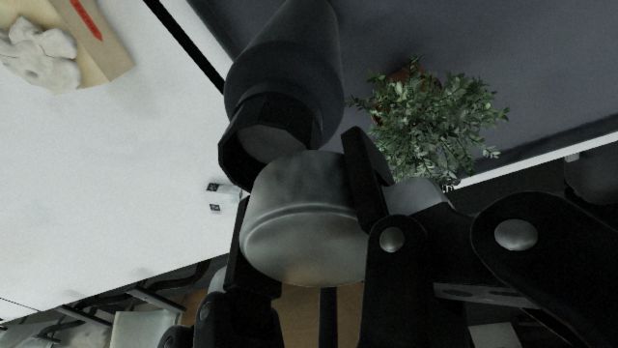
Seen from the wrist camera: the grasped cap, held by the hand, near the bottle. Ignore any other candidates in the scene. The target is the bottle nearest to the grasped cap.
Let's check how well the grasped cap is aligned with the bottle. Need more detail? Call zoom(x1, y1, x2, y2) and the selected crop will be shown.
zoom(140, 20, 450, 330)
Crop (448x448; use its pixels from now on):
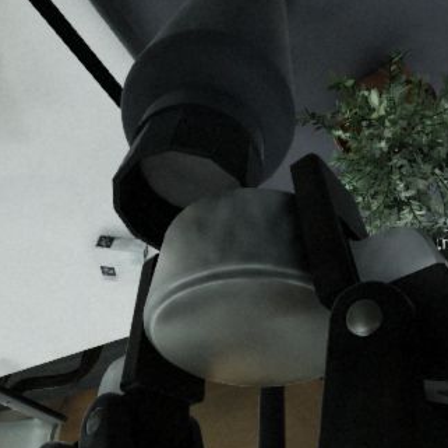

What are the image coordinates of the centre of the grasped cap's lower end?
[255, 260]

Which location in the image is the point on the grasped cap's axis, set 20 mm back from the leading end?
[253, 326]

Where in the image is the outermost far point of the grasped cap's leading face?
[240, 311]

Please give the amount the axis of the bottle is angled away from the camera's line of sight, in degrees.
41.9°

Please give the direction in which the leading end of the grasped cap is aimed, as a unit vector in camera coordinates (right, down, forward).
[0.05, -0.68, 0.73]

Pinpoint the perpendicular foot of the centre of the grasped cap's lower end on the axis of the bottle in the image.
[172, 248]

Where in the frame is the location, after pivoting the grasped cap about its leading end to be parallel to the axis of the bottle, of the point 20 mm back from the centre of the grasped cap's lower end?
[251, 325]

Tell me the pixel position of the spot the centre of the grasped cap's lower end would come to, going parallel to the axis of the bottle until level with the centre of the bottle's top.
[257, 220]

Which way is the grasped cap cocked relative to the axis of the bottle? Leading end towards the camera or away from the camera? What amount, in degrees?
towards, 0.5°

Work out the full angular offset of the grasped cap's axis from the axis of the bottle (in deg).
1.5°
